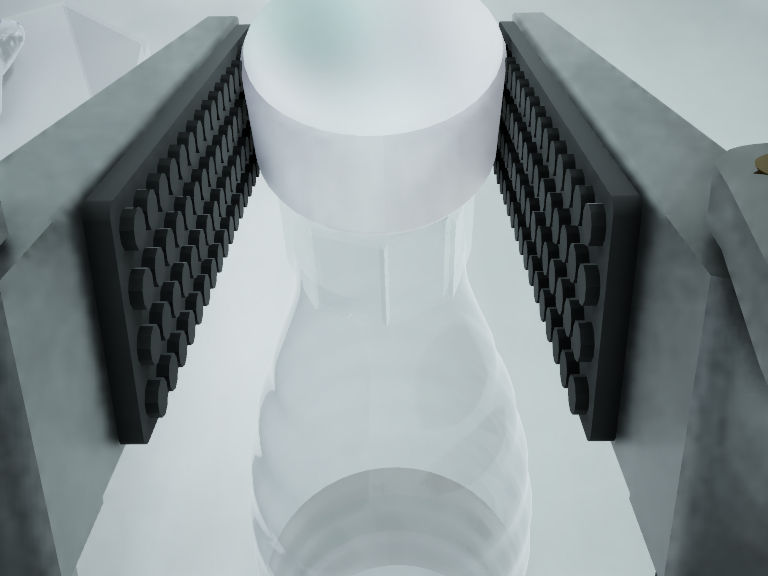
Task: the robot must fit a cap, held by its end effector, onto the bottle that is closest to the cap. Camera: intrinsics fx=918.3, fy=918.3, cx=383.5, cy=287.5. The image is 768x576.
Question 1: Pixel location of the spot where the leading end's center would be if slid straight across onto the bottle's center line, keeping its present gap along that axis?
x=375, y=162

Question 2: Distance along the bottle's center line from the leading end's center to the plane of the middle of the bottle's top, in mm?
3.3 mm

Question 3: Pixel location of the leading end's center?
x=376, y=149

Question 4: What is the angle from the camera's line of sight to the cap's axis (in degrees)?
45

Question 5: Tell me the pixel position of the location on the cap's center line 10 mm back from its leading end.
x=374, y=95

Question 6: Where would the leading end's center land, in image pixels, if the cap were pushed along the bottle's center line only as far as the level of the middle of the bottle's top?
x=376, y=168

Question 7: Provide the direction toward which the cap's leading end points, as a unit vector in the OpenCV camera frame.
[0.01, 0.59, 0.81]

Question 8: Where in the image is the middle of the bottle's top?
x=376, y=180

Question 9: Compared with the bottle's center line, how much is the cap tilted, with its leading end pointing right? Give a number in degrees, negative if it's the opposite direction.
0

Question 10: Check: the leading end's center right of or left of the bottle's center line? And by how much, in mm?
0.2 mm right

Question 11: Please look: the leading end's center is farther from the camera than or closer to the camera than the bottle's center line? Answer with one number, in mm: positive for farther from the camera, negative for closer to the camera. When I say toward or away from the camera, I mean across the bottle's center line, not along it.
2.7

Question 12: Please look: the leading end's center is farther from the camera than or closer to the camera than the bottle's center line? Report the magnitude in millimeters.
2.7 mm farther

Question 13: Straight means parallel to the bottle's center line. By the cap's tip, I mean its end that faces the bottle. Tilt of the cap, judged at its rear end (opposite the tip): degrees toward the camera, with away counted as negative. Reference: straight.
7°
